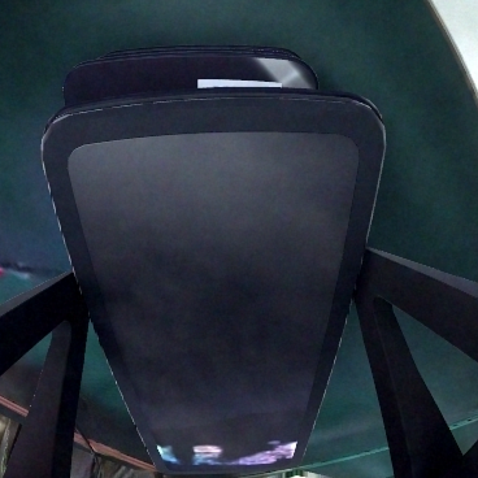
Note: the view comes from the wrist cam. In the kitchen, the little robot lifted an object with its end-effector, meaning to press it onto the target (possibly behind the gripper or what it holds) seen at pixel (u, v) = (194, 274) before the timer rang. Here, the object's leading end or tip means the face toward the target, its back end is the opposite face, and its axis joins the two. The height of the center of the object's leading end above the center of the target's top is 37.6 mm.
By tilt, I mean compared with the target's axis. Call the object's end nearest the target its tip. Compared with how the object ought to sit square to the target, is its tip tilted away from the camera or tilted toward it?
Away from the camera
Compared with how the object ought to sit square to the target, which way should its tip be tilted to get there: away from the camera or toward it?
Toward it
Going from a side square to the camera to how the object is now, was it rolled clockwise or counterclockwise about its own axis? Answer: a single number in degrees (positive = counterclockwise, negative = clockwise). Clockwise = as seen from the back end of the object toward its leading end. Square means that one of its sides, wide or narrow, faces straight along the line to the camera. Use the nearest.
1
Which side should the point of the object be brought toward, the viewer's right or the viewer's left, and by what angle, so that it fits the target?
The viewer's right, 6°
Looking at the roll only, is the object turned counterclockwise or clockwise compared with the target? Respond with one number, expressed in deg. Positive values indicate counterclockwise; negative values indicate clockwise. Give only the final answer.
2
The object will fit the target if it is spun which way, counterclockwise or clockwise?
clockwise
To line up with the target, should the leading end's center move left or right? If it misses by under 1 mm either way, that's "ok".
Left
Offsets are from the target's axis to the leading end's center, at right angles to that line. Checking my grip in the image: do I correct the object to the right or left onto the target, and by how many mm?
Left, 15.3 mm
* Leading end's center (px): (222, 360)
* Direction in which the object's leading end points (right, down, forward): [-0.06, -0.68, 0.73]
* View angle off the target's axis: 45 degrees
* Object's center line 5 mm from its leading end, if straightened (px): (221, 373)
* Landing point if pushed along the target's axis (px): (231, 281)
